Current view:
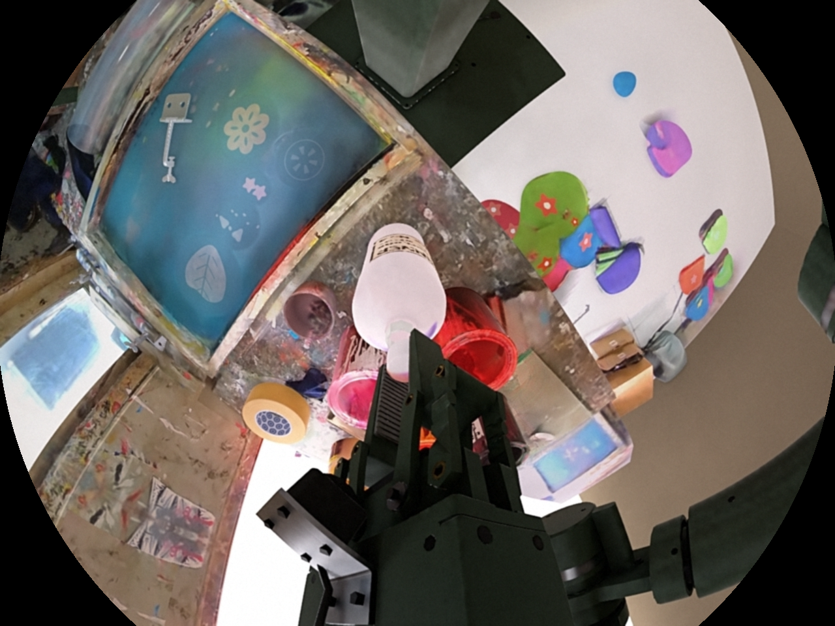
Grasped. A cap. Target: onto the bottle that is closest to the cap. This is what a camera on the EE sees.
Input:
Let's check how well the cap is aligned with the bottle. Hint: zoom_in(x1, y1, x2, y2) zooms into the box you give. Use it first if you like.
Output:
zoom_in(350, 300, 450, 400)
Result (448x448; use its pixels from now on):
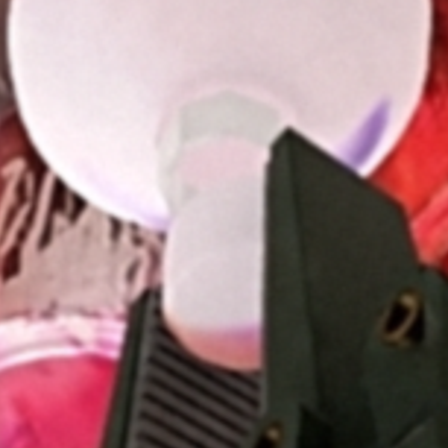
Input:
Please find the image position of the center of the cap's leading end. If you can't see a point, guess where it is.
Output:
[252, 247]
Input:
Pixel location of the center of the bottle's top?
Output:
[229, 188]
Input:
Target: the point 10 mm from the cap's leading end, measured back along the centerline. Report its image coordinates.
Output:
[254, 284]
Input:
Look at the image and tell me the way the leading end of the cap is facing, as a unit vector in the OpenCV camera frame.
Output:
[-0.06, -0.44, 0.90]
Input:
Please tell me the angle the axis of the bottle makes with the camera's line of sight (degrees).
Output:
33°
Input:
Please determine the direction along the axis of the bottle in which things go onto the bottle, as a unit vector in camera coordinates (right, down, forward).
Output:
[-0.09, -0.46, 0.88]
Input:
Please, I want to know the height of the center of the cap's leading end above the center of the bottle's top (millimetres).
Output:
6 mm
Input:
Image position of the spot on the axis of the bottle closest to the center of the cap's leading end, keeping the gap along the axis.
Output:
[230, 208]
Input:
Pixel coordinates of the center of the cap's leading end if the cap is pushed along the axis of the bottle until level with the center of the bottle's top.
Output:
[250, 226]
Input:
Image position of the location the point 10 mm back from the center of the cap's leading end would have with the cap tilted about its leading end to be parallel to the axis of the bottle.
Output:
[256, 285]
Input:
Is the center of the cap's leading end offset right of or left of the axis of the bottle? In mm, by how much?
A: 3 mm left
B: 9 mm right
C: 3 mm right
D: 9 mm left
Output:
C
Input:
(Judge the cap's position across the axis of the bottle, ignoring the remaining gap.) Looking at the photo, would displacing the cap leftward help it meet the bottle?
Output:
Yes
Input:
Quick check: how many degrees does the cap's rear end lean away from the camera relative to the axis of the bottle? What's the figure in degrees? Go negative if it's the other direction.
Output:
-1
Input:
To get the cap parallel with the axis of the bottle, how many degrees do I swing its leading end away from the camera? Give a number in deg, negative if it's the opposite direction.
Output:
-1
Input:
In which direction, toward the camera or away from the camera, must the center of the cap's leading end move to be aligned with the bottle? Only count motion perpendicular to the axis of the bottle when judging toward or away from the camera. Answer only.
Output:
Toward
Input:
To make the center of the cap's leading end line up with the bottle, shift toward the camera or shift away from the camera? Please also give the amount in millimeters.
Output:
Toward, 8 mm
